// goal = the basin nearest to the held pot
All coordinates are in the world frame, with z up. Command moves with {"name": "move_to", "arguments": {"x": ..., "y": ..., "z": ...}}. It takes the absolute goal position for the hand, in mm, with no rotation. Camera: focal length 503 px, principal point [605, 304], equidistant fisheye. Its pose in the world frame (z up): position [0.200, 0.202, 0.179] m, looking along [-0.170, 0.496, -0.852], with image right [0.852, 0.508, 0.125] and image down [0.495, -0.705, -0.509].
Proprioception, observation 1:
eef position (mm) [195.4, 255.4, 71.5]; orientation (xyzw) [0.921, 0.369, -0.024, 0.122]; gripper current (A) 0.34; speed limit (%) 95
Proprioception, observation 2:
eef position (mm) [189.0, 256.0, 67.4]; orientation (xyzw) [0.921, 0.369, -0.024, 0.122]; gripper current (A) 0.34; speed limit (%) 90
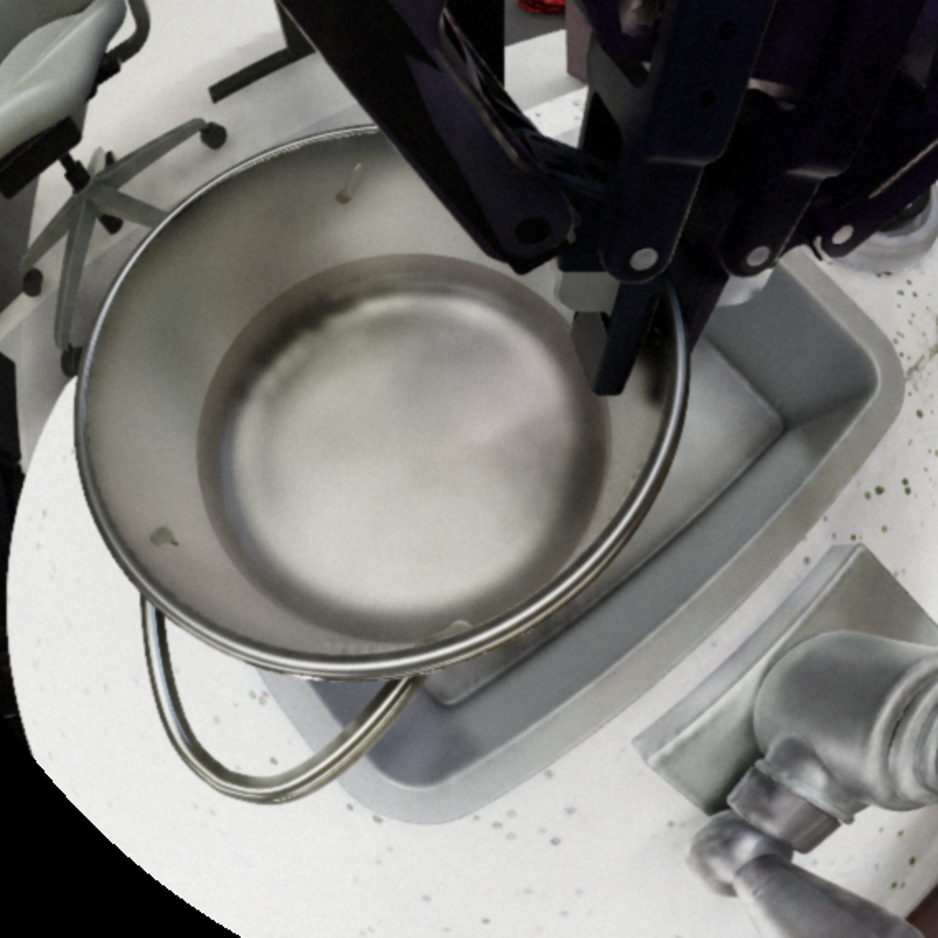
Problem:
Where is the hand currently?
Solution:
[189.0, 256.0, 67.4]

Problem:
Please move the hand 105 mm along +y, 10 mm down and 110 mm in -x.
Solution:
{"name": "move_to", "arguments": {"x": 79.0, "y": 361.0, "z": 57.4}}

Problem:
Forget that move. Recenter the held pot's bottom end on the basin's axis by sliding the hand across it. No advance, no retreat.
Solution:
{"name": "move_to", "arguments": {"x": 210.2, "y": 292.4, "z": 67.4}}
